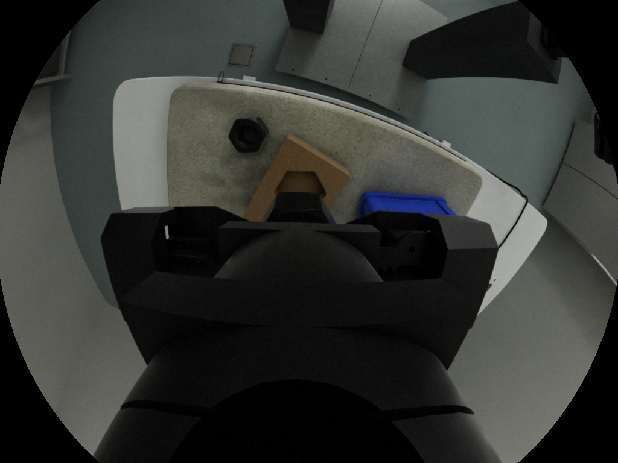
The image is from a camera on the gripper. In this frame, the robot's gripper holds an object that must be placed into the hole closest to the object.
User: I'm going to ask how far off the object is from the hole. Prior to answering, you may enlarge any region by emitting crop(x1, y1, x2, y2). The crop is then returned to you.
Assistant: crop(230, 110, 400, 280)
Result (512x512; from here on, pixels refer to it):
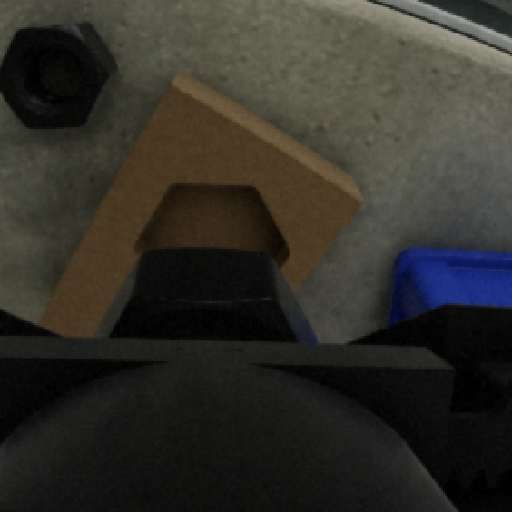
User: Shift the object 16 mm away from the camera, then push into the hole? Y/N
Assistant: Yes. It's already straight, so go ahead.
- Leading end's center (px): [205, 335]
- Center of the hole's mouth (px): [211, 250]
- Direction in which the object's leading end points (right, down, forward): [-0.02, -0.58, 0.82]
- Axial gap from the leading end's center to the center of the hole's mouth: 93 mm
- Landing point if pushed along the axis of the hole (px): [217, 215]
